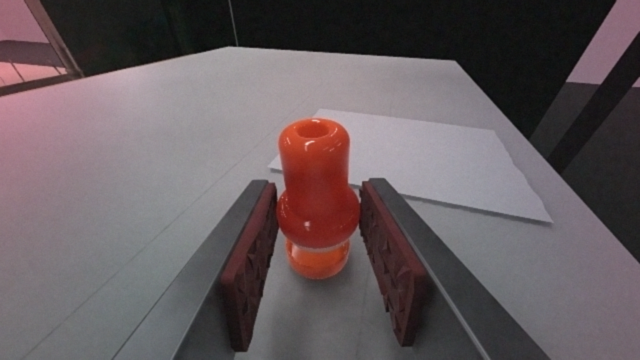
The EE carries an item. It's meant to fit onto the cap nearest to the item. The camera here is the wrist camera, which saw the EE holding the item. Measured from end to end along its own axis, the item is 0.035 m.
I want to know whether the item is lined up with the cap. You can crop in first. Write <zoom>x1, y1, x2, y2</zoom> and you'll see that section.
<zoom>150, 70, 440, 360</zoom>
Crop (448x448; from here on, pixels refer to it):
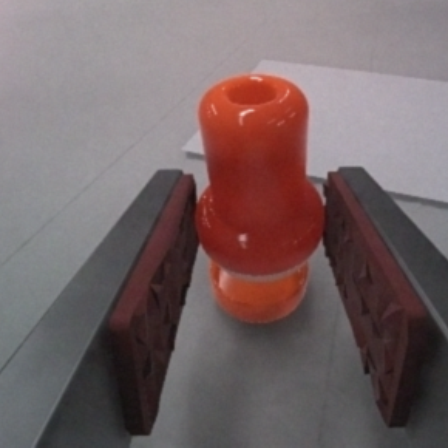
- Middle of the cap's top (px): [259, 262]
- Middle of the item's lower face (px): [261, 240]
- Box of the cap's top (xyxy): [209, 226, 308, 307]
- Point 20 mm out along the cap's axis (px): [259, 205]
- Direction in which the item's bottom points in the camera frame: [0.04, 0.78, 0.63]
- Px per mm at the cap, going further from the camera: 3.2
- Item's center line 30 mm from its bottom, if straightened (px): [263, 118]
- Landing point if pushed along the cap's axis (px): [260, 281]
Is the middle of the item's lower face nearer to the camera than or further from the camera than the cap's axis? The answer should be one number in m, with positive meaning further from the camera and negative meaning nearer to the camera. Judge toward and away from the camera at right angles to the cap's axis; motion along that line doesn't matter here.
-0.006
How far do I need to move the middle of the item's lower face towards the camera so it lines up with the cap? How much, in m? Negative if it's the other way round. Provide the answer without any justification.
-0.006
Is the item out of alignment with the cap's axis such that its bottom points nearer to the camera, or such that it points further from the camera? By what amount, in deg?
Further, 2°
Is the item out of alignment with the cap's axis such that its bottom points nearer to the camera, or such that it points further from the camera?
Further
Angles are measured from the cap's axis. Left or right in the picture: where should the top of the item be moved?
Right
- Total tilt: 3°
